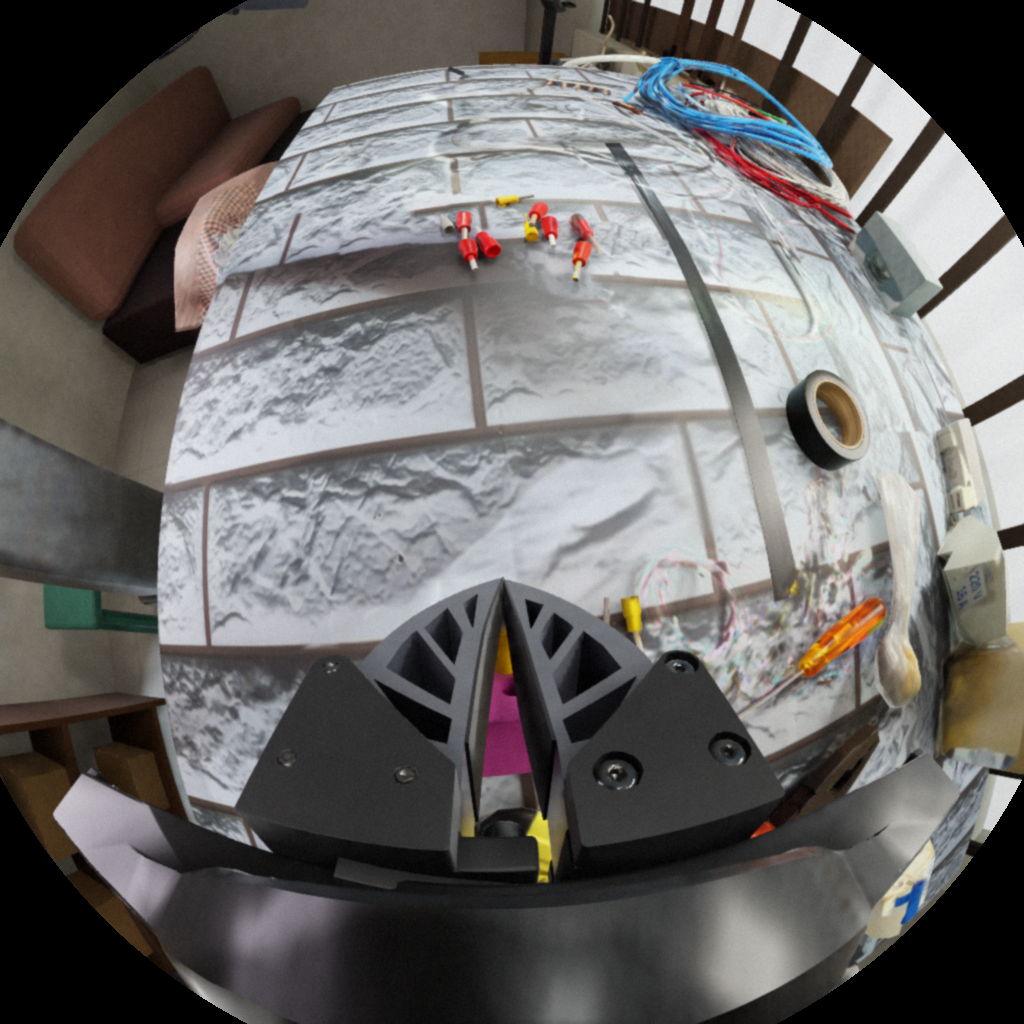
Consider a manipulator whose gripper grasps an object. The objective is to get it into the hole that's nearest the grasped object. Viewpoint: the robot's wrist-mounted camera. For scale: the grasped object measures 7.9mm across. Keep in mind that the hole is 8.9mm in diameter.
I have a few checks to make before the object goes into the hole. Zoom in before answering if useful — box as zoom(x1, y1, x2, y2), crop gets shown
zoom(450, 600, 570, 720)
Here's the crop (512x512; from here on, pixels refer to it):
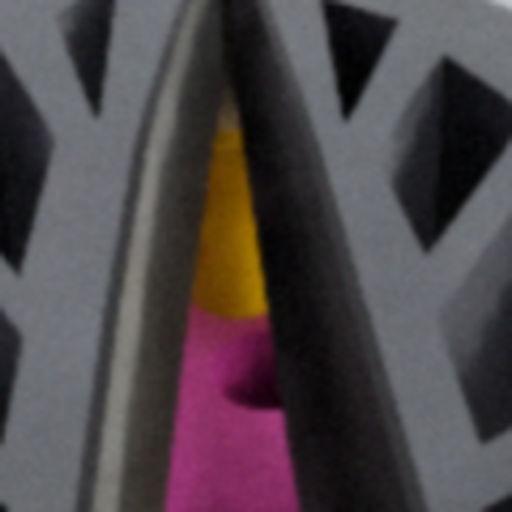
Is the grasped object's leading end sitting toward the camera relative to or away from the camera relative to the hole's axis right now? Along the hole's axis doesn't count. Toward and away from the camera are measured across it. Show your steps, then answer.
Leading end at (237,288), hole at (269,369)
Gap along the axis ≈ 0.8 mm
Pushed straight in, it lands at (238,295)
Its miss has a component of 74.7 px away from the camera
Scale that way ≈ 8.45 px/mm
Offset = 74.7 / 8.45 = 8.8 mm
=> Away
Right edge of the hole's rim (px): (331,366)
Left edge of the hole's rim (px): (208,371)
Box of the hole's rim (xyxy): [208, 330, 331, 410]
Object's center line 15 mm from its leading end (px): (228,130)
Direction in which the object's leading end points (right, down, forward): [0.04, 0.96, 0.29]
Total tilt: 1°
